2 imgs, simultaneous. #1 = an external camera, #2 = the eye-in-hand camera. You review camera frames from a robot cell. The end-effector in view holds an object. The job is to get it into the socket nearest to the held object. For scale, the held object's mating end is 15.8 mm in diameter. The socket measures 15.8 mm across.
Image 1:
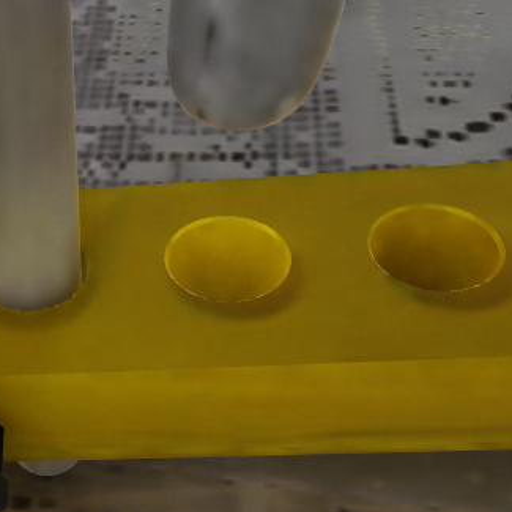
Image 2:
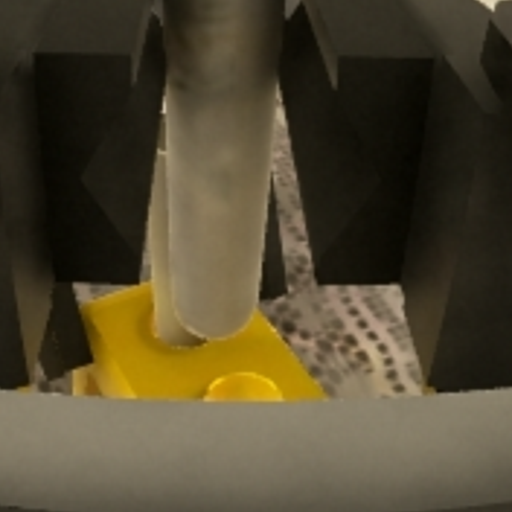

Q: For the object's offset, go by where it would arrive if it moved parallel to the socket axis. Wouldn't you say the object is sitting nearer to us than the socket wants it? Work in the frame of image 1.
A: Yes
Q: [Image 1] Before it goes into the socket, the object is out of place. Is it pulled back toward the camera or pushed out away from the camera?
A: Pulled back
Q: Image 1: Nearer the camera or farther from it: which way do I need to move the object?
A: Farther from it.
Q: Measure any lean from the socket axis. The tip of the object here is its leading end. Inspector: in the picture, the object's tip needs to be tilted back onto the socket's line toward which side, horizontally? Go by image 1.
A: Right
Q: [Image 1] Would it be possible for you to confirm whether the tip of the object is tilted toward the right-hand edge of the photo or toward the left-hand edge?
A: It is tilted toward the left-hand edge.
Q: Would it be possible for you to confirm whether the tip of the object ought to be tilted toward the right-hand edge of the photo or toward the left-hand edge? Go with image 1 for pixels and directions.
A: It ought to be tilted toward the right-hand edge.
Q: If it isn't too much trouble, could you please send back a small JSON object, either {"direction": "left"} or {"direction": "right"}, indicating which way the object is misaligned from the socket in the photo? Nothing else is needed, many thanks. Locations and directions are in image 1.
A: {"direction": "left"}
